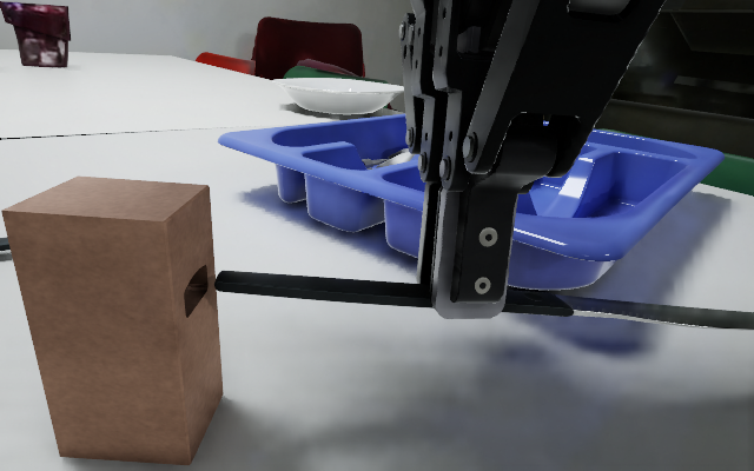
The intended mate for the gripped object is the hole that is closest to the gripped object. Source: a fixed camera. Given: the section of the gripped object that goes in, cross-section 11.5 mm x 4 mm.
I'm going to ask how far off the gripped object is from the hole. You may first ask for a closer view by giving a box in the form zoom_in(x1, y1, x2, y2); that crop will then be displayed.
zoom_in(120, 200, 310, 390)
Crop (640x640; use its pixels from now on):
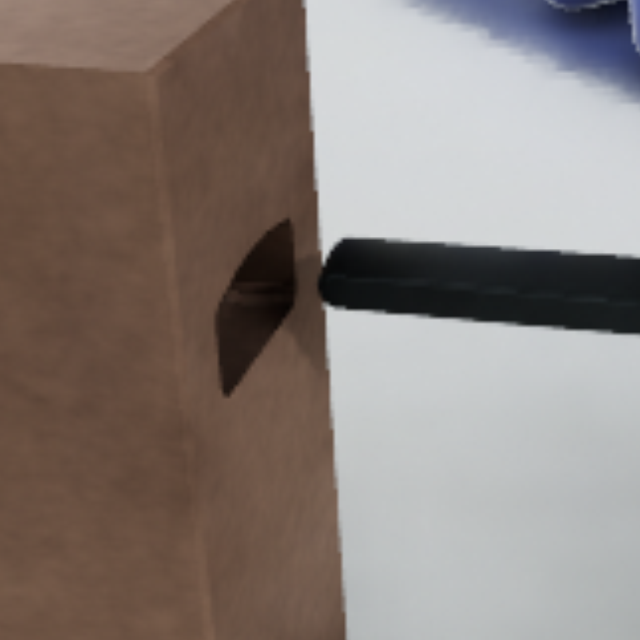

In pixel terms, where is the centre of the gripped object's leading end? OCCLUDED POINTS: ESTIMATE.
(322, 268)

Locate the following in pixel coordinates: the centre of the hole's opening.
(258, 298)

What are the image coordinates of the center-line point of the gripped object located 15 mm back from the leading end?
(500, 281)

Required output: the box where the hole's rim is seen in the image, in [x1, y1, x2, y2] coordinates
[215, 220, 296, 394]

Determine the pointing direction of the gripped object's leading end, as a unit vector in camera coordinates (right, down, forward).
[-0.98, -0.09, -0.20]

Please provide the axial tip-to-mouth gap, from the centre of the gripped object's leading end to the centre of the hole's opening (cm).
0.3 cm

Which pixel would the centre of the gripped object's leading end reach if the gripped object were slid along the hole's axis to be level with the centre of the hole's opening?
(286, 266)

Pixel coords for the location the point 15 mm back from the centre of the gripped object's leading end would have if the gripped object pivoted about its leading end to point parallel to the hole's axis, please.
(496, 280)

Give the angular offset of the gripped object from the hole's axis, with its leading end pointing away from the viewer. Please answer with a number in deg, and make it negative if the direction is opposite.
-11

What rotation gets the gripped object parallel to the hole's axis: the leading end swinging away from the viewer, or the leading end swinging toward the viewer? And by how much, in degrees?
away, 11°

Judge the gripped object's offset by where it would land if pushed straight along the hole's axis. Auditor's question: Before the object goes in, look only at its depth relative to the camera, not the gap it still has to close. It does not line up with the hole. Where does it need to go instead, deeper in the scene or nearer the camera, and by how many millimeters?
Nearer the camera, 6 mm

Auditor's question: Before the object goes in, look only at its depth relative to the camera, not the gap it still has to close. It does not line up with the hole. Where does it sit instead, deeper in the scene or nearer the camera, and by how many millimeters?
Deeper in the scene, 6 mm

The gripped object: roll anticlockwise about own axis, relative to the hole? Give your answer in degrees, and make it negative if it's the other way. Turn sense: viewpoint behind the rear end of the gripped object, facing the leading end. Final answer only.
-7

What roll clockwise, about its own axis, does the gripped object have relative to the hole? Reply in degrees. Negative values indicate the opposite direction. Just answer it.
7
